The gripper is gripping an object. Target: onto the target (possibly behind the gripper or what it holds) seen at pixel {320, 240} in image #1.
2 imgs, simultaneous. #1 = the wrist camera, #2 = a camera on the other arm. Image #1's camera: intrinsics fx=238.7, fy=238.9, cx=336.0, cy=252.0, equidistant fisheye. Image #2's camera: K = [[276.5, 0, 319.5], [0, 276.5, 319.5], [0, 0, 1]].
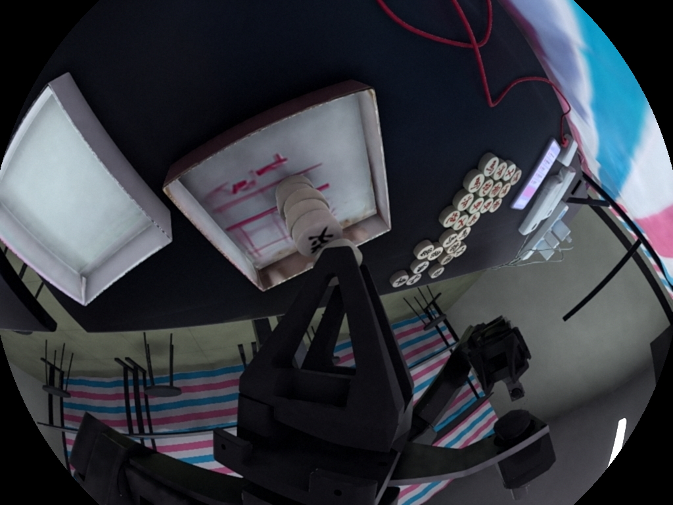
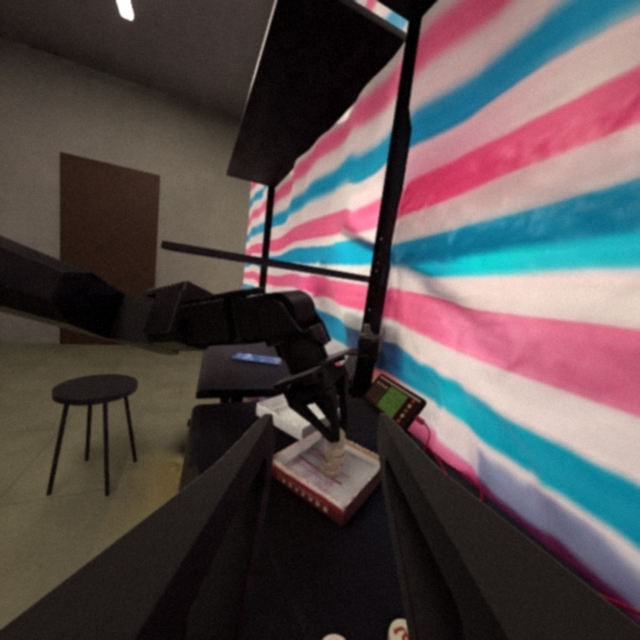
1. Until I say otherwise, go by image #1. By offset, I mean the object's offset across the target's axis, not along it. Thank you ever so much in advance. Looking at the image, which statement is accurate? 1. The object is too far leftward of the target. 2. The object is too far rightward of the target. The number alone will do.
2
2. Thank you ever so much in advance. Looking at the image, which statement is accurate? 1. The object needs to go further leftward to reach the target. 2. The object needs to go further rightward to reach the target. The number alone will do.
1
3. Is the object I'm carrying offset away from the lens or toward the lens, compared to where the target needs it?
It's offset away from the lens.
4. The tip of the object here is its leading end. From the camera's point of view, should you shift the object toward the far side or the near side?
The near side
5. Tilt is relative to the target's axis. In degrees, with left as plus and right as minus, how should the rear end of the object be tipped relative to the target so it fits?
+11°
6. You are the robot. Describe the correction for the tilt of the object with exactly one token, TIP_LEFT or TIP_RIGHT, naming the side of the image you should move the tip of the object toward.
TIP_RIGHT
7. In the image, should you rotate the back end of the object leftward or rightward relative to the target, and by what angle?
Leftward, 11°
